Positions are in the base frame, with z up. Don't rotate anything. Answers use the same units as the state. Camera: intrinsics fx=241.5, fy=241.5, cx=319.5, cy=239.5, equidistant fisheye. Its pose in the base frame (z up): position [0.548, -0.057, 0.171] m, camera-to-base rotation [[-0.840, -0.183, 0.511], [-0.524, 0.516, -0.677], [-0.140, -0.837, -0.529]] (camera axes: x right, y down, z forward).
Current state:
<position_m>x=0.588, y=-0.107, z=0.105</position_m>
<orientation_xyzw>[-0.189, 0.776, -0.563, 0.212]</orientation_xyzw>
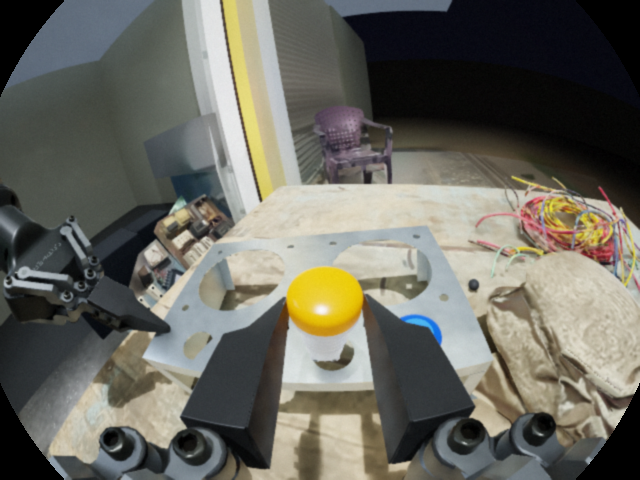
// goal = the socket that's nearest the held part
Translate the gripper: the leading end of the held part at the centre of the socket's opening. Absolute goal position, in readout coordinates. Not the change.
x=0.585, y=-0.110, z=0.103
